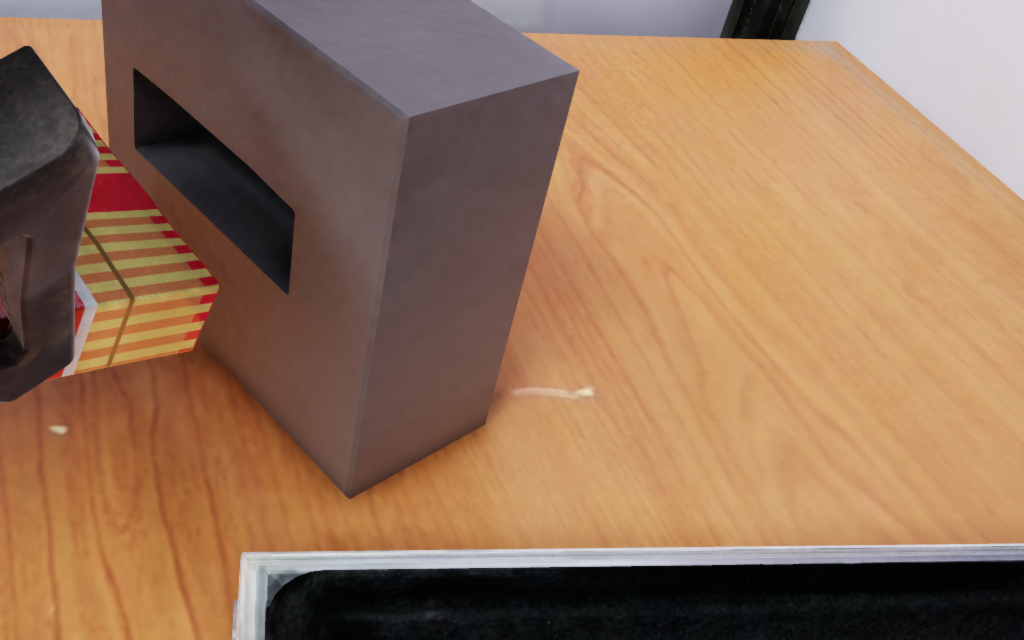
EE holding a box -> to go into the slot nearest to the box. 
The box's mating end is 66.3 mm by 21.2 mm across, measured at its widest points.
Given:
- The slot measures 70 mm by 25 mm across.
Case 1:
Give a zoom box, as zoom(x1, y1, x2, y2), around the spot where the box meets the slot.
zoom(0, 0, 540, 540)
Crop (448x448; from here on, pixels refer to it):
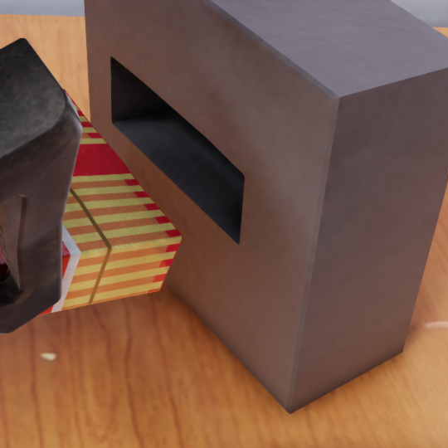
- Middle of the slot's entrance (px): (172, 145)
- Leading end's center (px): (111, 185)
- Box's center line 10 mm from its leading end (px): (79, 188)
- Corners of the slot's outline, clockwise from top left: (109, 52), (245, 172), (239, 245), (112, 123)
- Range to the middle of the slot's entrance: 26.0 cm
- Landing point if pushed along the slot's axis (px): (169, 168)
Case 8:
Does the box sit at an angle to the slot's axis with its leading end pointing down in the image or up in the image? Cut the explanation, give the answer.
Down
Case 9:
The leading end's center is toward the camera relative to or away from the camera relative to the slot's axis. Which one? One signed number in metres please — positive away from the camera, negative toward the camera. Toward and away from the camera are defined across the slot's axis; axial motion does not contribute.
0.007
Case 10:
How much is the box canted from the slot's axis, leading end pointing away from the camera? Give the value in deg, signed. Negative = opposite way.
11
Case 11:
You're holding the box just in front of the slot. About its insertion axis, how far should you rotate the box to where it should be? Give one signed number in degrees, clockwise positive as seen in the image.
-9°
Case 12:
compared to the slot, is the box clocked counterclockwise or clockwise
clockwise
